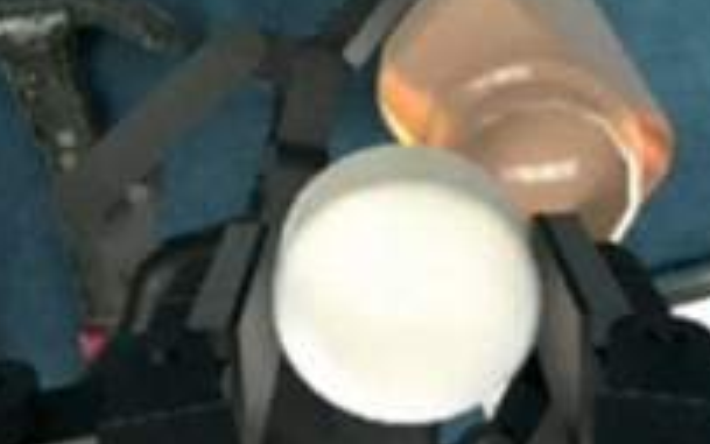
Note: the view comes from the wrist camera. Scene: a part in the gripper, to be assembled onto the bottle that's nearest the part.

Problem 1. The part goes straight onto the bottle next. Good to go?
No. Swing the part's tail end 3° to the left, pivoting on its leading end. Move the part 0.0241 m to the right and 0.0012 m toward the viewer. Then push it straight on.
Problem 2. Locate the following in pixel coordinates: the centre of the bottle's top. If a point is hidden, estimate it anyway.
[540, 190]
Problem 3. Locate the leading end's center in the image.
[404, 259]
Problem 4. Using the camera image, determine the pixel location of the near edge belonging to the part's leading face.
[392, 142]
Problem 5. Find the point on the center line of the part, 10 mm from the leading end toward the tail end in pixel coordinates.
[406, 291]
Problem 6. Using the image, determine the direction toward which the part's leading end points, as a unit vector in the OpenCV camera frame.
[0.01, -0.27, 0.96]
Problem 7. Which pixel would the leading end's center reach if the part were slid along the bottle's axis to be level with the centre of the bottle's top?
[408, 205]
